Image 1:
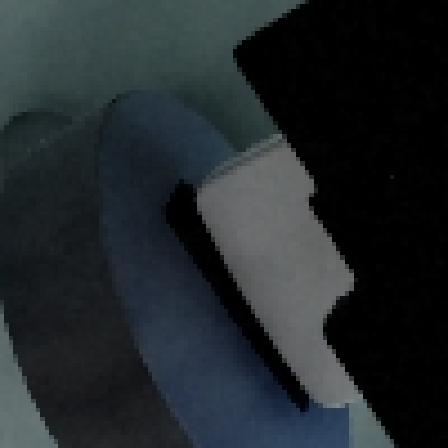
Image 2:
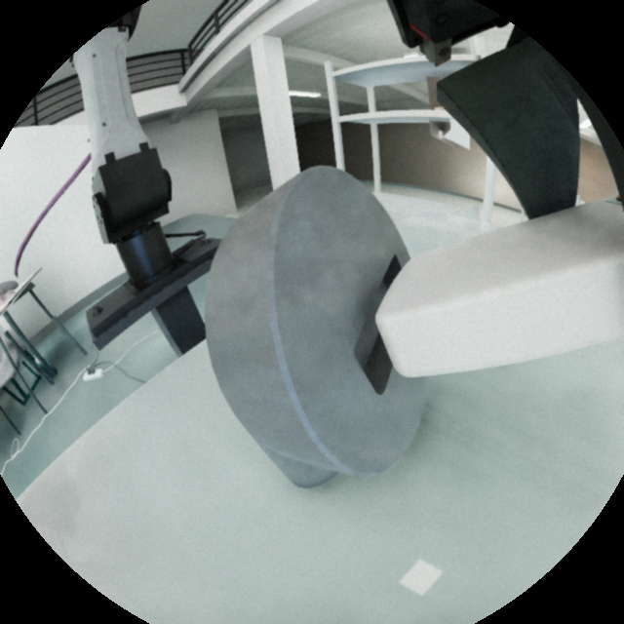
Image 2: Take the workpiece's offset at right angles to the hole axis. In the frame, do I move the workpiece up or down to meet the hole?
down
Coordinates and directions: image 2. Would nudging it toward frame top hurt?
Yes
